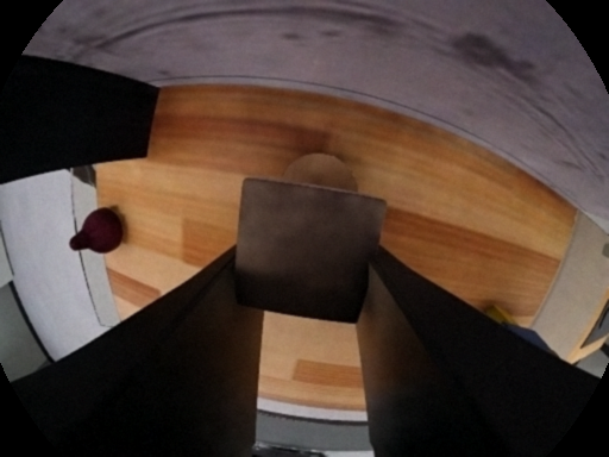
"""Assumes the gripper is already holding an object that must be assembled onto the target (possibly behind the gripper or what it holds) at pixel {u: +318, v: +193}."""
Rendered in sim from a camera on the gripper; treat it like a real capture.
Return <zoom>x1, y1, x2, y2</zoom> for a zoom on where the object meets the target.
<zoom>210, 90, 450, 330</zoom>
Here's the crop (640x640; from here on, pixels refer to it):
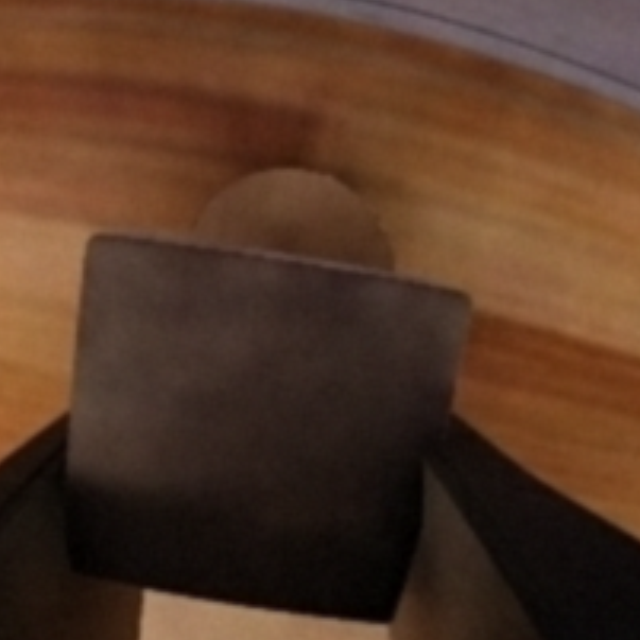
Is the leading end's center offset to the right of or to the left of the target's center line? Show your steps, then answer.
Leading end at (257, 402), target at (288, 275)
Gap along the axis ≈ 26.8 mm
Pushed straight on, it lands at (269, 333)
Its miss has a component of 17.8 px to the left
Scale that way ≈ 7.45 px/mm
Offset = 17.8 / 7.45 = 2.4 mm
=> Left
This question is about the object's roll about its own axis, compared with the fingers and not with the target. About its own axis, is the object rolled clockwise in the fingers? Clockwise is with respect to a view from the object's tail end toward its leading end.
Yes
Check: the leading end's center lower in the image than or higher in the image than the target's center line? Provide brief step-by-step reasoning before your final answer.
Leading end at (257, 402), target at (288, 275)
Gap along the axis ≈ 26.8 mm
Pushed straight on, it lands at (269, 333)
Its miss has a component of 57.7 px toward the bottom of the picture
Scale that way ≈ 7.29 px/mm
Offset = 57.7 / 7.29 = 7.9 mm
=> Lower
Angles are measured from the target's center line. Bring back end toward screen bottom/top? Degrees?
Toward screen bottom, 5°
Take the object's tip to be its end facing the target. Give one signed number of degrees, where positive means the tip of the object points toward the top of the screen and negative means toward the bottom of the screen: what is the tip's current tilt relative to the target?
-5
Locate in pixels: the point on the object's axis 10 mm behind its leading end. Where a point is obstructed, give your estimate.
(252, 438)
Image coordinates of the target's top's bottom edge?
(286, 378)
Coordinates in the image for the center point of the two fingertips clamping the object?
(244, 386)
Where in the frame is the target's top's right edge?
(395, 278)
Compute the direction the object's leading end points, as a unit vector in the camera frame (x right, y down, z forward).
[0.05, -0.23, 0.97]
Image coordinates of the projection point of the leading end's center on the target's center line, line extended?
(284, 321)
